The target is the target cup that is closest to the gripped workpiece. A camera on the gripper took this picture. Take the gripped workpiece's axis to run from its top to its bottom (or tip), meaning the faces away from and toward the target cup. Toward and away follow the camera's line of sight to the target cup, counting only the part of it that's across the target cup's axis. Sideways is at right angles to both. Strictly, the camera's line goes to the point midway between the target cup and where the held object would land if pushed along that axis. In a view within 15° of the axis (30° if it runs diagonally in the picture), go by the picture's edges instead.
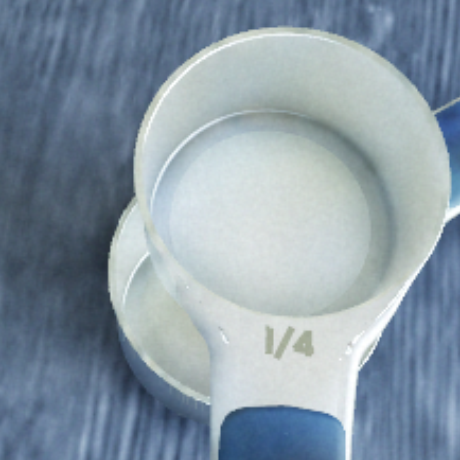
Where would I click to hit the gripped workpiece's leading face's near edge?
[216, 334]

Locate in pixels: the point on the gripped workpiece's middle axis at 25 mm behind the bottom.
[293, 171]

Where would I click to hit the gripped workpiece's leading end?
[269, 225]

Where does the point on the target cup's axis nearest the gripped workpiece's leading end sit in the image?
[265, 247]

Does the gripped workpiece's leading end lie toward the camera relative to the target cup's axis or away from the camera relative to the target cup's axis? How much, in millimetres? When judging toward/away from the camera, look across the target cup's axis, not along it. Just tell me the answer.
away, 5 mm

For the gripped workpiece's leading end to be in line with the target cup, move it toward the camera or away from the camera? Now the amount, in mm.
toward, 5 mm

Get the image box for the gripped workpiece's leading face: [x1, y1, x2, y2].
[144, 109, 394, 347]

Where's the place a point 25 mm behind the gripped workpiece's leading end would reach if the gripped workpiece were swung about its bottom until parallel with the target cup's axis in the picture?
[300, 162]

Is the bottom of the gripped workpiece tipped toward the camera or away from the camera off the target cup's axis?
away

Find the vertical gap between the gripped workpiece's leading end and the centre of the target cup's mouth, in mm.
15 mm

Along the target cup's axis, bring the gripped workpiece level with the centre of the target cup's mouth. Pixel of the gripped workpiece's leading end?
[255, 255]

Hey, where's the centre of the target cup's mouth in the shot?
[251, 275]
